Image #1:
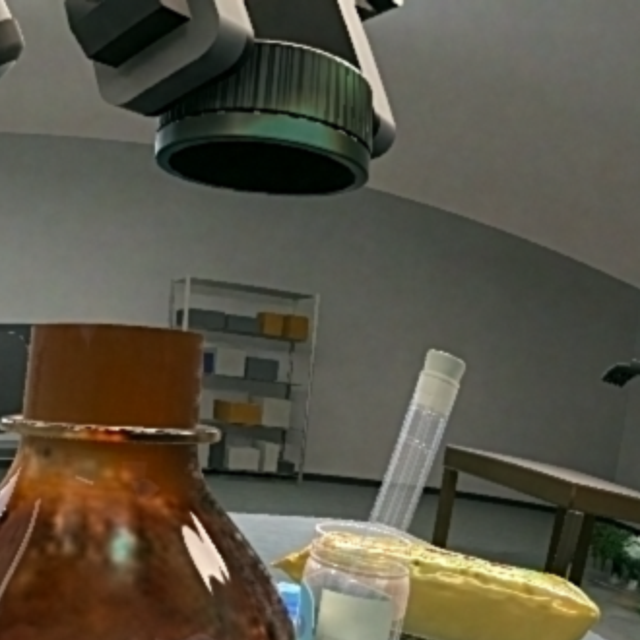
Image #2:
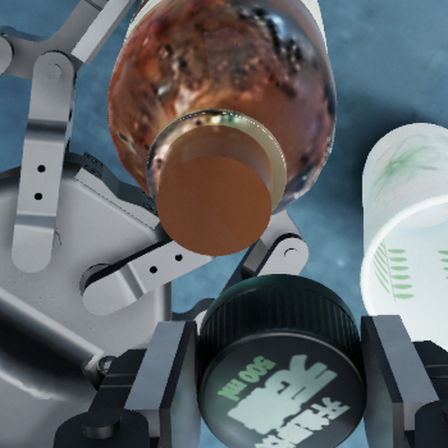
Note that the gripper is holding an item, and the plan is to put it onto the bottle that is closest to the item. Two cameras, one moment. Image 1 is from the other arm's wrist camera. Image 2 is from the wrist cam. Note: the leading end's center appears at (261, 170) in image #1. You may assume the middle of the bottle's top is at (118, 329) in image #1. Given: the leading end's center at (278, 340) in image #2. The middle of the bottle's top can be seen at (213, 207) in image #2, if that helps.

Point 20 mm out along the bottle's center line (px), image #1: (124, 200)
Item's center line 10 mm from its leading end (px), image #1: (264, 111)
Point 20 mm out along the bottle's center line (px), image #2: (206, 260)
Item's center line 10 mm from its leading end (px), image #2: (279, 376)
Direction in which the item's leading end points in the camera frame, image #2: [0.01, -0.36, 0.93]
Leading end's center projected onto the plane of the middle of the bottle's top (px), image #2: (278, 259)
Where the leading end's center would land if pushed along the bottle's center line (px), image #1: (251, 340)
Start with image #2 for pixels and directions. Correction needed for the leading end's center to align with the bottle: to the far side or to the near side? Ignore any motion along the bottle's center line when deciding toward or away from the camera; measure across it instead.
Near side
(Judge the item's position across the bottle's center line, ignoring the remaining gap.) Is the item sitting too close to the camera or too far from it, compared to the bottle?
Too far
